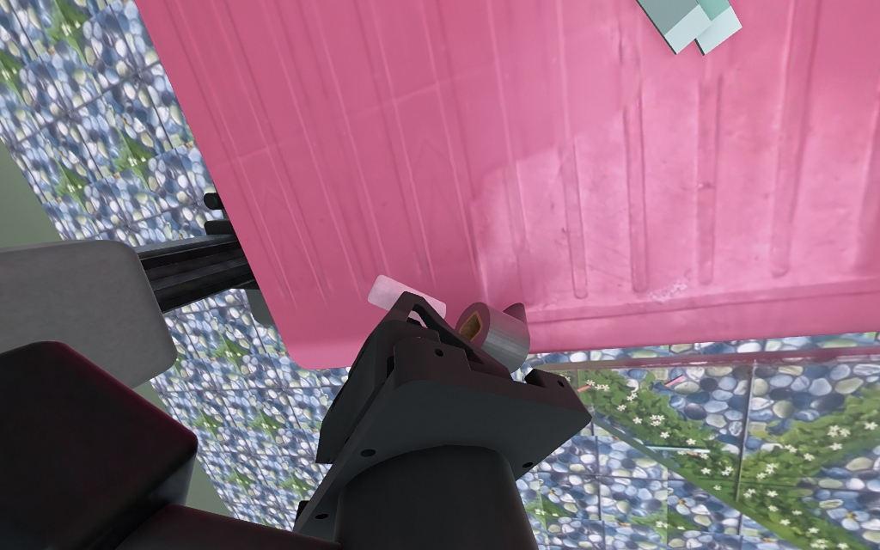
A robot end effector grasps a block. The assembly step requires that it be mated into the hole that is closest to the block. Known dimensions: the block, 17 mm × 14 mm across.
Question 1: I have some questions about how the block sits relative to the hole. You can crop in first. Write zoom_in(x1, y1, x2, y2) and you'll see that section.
zoom_in(380, 230, 560, 410)
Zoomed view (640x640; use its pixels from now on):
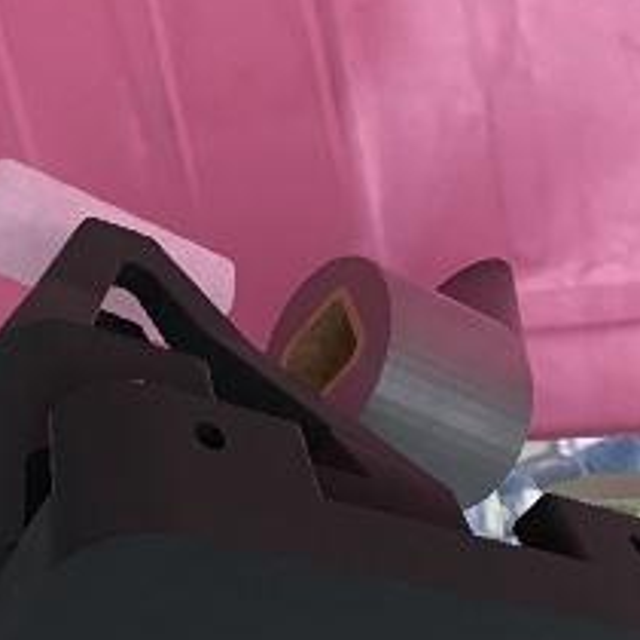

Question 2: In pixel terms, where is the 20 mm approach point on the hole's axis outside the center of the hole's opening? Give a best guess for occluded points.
[236, 316]

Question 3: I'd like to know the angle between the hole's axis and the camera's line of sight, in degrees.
57

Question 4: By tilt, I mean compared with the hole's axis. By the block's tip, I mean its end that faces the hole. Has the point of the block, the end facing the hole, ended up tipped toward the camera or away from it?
Toward the camera

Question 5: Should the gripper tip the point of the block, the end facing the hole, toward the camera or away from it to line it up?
Away from it

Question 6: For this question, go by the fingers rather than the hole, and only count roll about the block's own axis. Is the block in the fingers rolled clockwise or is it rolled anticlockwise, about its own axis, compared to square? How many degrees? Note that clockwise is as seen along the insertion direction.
7° clockwise

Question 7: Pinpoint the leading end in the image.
[217, 310]

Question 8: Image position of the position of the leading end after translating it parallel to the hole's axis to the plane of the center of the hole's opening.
[305, 348]

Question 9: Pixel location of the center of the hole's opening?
[320, 353]

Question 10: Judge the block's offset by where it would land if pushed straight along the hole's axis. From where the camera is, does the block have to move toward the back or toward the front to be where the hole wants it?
front
